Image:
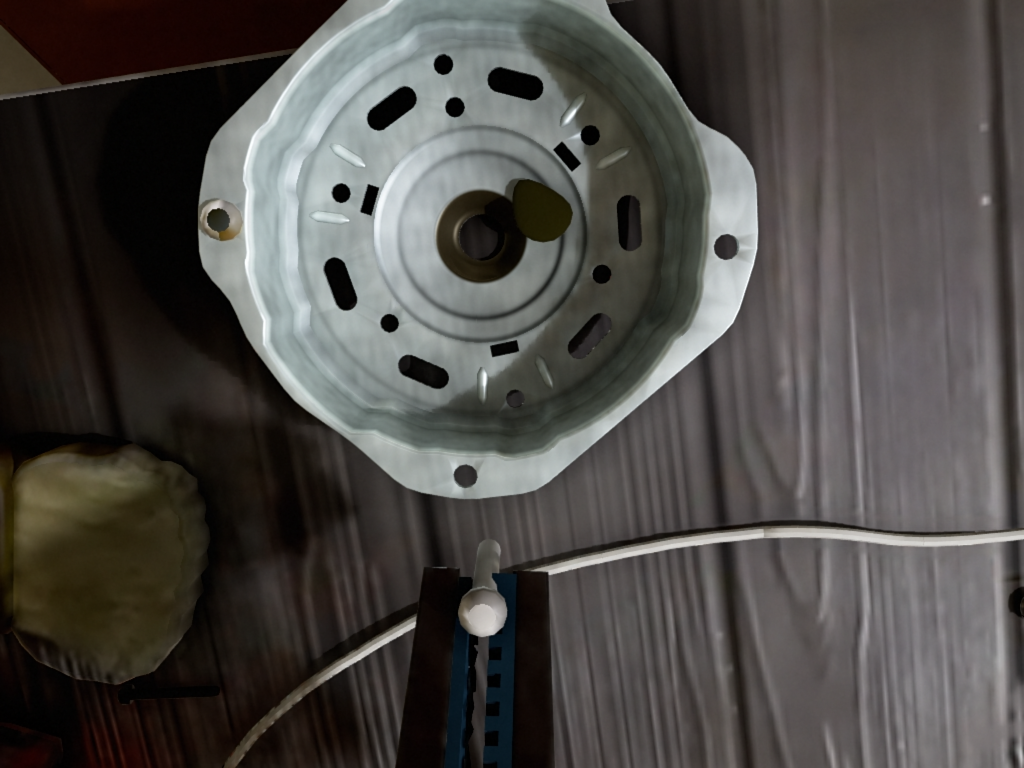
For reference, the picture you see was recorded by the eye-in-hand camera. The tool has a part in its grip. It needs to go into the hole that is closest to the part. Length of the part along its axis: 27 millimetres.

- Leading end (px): (489,548)
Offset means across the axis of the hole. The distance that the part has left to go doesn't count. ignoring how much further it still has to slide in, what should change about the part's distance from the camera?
make it closer
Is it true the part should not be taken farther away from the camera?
Yes
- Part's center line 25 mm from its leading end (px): (482,609)
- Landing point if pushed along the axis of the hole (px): (490,531)
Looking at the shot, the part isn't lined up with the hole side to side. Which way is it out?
Right
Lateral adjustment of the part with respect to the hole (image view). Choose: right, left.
Left
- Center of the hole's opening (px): (465,476)
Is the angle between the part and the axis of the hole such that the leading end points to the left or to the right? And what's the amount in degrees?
Right, 1 degree
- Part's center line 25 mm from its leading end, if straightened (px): (484,610)
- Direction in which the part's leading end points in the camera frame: [0.01, -0.16, 0.99]
